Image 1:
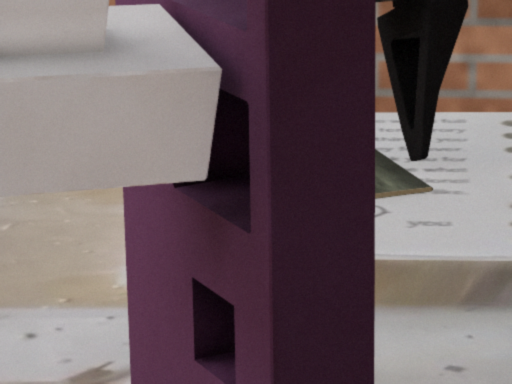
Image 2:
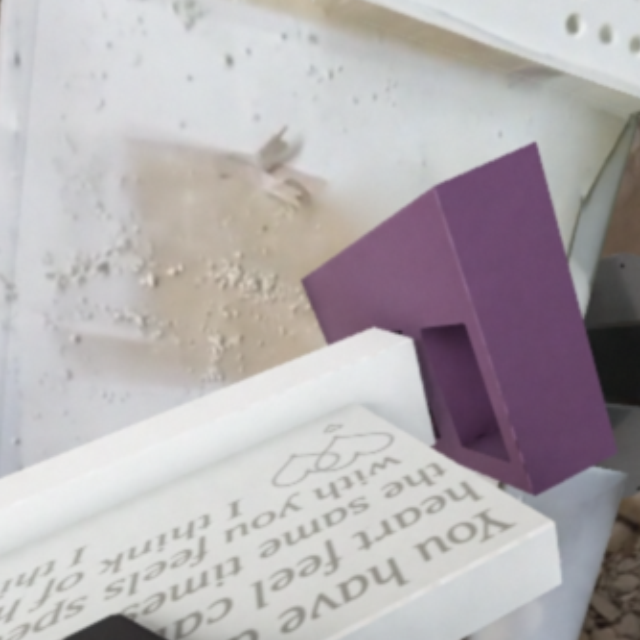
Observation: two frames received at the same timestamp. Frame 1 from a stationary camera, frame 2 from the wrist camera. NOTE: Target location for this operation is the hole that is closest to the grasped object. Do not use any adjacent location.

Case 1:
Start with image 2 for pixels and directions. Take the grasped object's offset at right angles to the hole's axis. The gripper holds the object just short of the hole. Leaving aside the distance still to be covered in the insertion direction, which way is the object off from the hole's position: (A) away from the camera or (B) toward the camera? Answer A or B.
B
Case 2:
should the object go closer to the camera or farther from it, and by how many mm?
farther from the camera, 17.3 mm
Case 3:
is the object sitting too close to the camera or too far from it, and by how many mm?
too close to the camera, 17.3 mm
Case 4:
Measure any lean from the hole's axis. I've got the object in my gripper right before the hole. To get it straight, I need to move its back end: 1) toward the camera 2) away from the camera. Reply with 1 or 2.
2
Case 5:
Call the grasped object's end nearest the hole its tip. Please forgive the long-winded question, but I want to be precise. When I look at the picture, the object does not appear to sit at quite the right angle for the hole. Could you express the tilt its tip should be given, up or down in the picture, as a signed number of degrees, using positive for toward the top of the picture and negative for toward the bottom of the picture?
+2°
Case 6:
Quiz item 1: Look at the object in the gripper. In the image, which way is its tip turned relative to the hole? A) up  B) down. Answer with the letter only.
B
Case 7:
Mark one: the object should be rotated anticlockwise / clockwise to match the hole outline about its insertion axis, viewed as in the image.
anticlockwise
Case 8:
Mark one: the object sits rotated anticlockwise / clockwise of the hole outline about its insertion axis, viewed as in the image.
clockwise
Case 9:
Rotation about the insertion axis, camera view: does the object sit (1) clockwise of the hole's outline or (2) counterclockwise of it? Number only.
1
